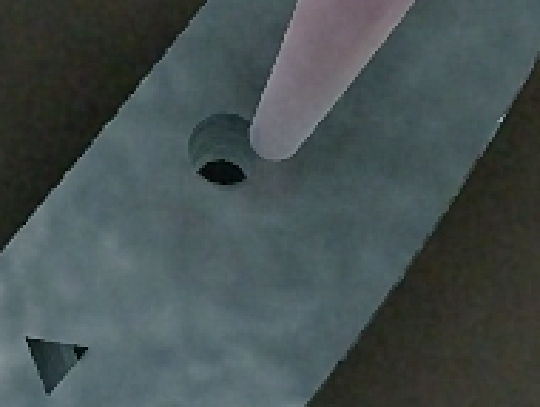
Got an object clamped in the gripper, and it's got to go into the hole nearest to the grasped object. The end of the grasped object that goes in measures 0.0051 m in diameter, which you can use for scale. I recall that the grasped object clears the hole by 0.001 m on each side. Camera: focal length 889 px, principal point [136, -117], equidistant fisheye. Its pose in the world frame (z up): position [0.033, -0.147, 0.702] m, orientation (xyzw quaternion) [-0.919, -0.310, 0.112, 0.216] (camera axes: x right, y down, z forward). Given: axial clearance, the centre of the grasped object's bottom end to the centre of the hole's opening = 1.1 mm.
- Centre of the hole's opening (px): [225, 148]
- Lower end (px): [273, 138]
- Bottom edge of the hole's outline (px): [226, 184]
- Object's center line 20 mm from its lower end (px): [301, 89]
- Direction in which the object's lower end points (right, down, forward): [0.04, 0.45, 0.89]
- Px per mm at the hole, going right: 10.6
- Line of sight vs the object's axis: 12°
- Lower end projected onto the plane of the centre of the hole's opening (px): [272, 141]
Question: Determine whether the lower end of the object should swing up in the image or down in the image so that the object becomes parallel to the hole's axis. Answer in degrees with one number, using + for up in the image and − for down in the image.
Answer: -1
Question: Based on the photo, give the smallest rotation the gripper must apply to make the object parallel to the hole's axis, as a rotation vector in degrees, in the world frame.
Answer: [0, -2, 0]
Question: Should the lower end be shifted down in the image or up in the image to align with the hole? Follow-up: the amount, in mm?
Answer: 1 mm down
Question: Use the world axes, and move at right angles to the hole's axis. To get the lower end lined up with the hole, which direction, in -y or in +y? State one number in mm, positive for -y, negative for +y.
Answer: 3
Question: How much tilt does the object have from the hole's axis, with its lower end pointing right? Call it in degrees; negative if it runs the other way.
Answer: -2
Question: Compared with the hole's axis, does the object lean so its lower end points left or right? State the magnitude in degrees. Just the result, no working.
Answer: 2° left
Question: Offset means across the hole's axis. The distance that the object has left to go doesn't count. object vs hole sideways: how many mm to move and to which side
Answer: 4 mm, left
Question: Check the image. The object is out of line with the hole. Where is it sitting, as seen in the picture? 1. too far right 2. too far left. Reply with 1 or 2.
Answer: 1
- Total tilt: 2°
